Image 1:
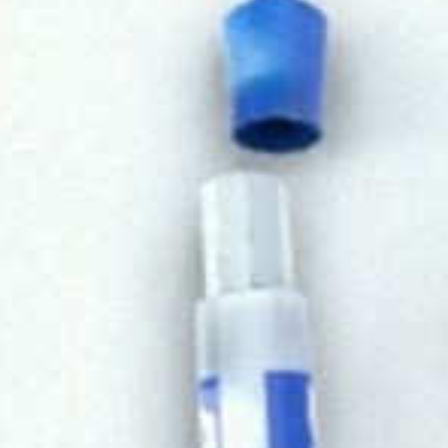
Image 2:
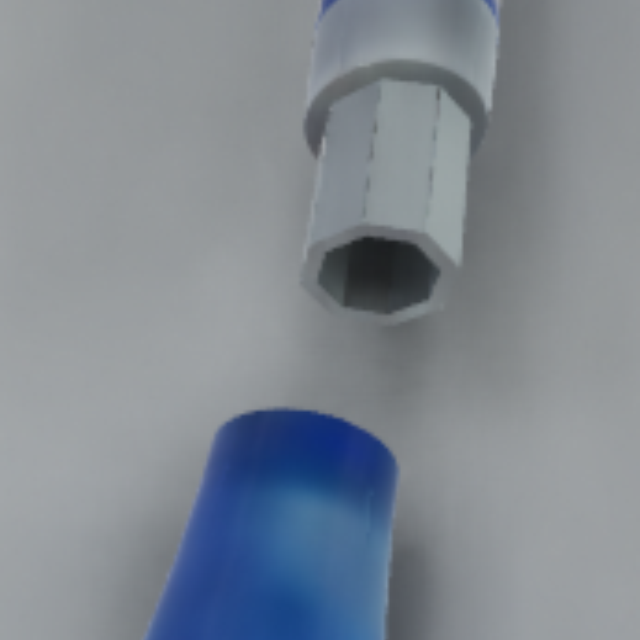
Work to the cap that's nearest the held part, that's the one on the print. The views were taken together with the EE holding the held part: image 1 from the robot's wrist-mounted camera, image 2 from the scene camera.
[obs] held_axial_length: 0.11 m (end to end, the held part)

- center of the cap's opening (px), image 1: [276, 135]
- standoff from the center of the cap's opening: 13.4 mm
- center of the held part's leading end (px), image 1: [244, 186]
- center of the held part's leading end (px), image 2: [377, 276]
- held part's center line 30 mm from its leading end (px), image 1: [254, 374]
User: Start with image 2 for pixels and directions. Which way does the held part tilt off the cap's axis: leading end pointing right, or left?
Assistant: right
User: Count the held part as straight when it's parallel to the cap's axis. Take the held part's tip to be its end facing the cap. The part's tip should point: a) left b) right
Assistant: a
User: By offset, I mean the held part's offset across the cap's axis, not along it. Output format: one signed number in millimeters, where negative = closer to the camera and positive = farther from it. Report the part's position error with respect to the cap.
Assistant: -10.2
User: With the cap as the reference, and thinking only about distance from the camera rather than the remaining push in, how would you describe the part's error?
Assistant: Closer to the camera than the target
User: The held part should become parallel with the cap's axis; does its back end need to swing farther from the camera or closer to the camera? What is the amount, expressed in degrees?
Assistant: closer, 1 degree
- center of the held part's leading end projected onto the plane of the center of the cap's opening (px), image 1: [244, 111]
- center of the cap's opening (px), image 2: [302, 462]
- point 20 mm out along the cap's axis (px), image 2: [338, 291]
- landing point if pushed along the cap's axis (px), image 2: [353, 401]
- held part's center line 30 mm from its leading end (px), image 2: [402, 51]
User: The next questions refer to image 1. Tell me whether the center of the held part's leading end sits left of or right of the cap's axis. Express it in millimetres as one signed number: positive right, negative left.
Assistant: -5.3
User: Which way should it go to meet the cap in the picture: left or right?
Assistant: Right
